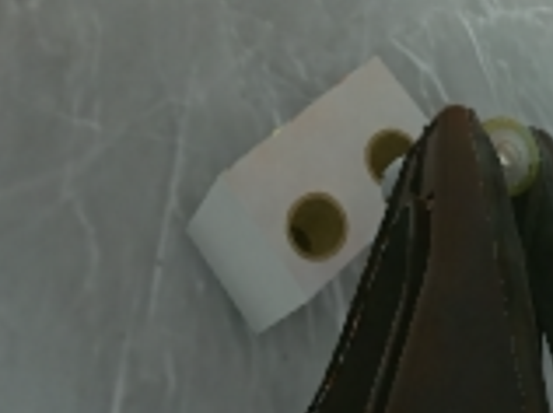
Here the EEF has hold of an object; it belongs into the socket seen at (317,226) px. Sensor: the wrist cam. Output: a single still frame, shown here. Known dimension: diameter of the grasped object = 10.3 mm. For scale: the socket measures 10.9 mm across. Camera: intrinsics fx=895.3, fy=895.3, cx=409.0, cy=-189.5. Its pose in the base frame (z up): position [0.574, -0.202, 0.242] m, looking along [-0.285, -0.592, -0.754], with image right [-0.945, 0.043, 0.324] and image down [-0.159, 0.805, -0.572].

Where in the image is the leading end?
(408, 188)

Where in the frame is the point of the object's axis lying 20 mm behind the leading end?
(447, 175)

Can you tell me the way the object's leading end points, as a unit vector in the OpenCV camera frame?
[-0.31, 0.46, 0.83]

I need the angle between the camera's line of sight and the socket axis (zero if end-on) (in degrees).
18

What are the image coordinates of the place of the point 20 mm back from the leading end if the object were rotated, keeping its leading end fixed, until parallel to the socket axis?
(448, 156)

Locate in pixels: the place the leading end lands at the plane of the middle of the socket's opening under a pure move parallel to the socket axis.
(355, 230)

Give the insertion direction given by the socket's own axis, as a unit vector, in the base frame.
[0.00, 0.00, -1.00]

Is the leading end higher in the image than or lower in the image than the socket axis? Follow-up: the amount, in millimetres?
0.2 mm lower

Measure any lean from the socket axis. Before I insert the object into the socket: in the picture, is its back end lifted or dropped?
Dropped

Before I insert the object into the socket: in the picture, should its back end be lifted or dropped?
Lifted
